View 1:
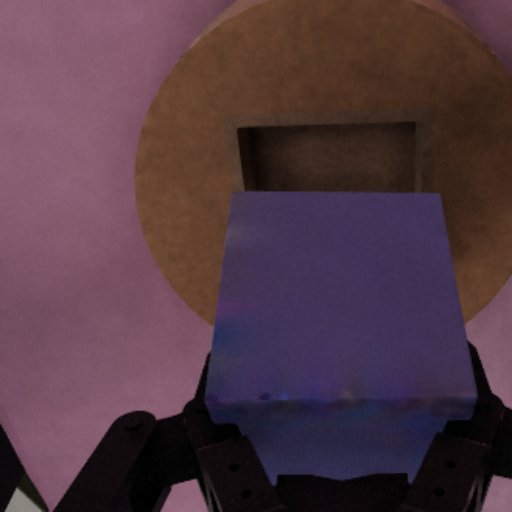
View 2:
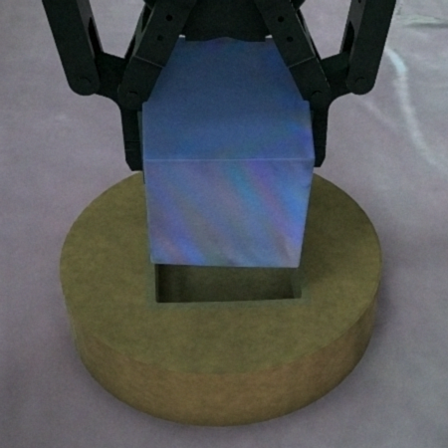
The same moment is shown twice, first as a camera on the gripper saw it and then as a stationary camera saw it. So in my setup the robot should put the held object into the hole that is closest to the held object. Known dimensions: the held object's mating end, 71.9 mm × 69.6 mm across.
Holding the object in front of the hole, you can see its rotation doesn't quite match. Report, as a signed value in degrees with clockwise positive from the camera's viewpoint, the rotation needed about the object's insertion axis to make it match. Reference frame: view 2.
-2.9 degrees
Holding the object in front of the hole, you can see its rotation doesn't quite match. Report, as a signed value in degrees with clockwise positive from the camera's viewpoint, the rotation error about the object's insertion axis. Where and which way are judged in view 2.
+2.9 degrees
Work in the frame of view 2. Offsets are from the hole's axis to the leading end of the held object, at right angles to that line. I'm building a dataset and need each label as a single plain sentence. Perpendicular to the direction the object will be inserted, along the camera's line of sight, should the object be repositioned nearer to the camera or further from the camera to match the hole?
It should be repositioned further from the camera.
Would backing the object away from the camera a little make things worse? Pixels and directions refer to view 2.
No
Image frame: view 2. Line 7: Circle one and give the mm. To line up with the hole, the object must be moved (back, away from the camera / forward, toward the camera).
Back, away from the camera, 4 mm
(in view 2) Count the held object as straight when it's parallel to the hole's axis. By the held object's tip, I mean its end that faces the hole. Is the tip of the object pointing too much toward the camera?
No
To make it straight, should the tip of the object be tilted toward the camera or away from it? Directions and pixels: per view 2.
The tip should be tilted 14.8° toward the camera.
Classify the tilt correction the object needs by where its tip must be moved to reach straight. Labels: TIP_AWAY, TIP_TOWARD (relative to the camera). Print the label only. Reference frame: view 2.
TIP_TOWARD
